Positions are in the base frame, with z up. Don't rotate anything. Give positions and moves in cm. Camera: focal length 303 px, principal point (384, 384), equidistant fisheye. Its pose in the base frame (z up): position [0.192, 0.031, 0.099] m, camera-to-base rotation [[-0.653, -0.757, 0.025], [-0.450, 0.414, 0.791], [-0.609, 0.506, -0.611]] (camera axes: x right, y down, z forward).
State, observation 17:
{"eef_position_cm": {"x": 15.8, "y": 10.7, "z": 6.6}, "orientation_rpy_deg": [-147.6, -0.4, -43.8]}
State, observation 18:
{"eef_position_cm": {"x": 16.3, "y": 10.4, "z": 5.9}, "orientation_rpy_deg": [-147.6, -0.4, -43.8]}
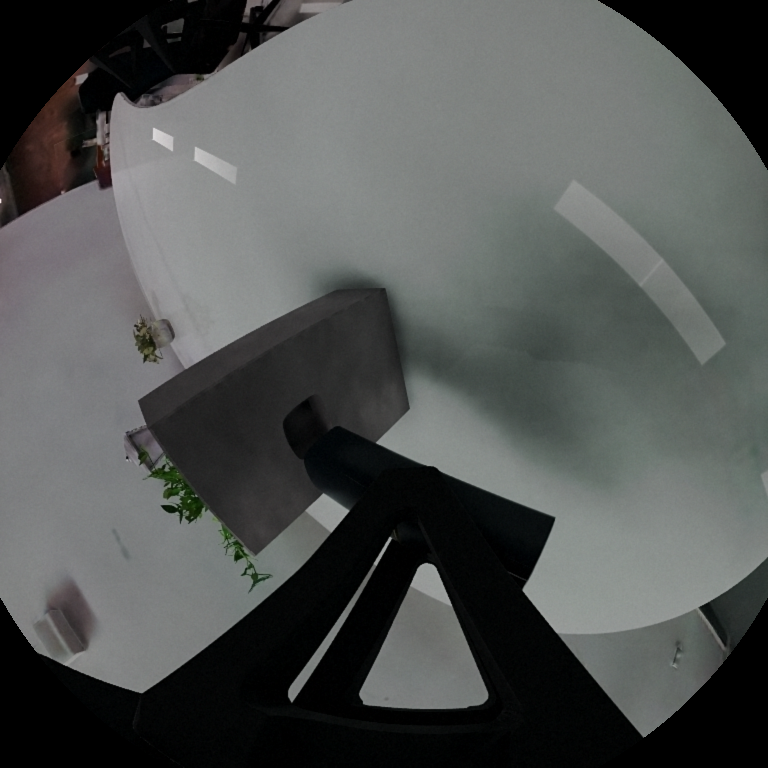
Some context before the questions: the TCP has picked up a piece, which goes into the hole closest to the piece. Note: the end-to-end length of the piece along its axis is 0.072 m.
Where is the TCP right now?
{"x": 16.3, "y": 10.4, "z": 5.9}
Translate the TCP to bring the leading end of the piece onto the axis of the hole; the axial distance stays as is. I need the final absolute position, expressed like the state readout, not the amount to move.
{"x": 16.8, "y": 10.0, "z": 5.5}
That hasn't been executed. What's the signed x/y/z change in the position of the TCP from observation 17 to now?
{"x": 0.5, "y": -0.3, "z": -0.7}
